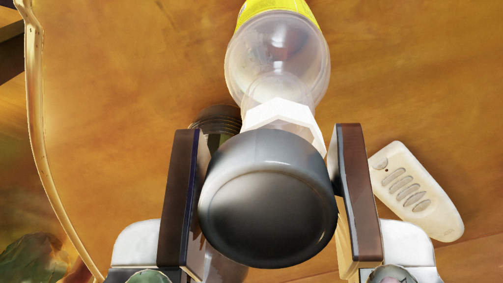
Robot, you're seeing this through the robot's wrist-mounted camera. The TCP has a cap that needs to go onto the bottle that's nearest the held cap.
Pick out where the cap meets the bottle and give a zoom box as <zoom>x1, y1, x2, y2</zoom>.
<zoom>170, 53, 400, 283</zoom>
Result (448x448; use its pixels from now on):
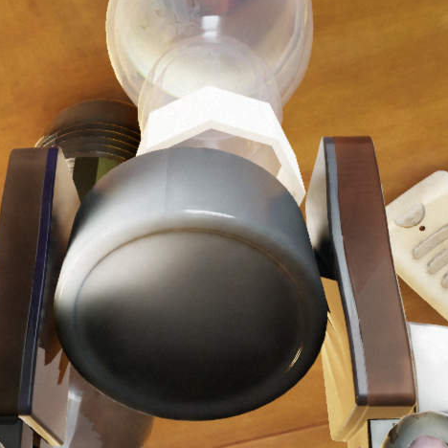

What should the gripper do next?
Shift the cap 4.5 mm to the right and 2.1 mm further from the camera. Then slide it straight on.

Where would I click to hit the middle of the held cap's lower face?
(188, 248)

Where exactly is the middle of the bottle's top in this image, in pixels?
(215, 199)

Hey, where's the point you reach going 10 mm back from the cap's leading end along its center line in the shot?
(189, 291)

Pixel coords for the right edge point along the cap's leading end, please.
(308, 243)

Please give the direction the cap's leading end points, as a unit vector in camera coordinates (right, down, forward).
[0.03, -0.50, 0.87]

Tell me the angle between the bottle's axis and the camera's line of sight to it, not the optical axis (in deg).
32

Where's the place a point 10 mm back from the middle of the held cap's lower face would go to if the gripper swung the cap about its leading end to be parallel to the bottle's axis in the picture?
(189, 291)
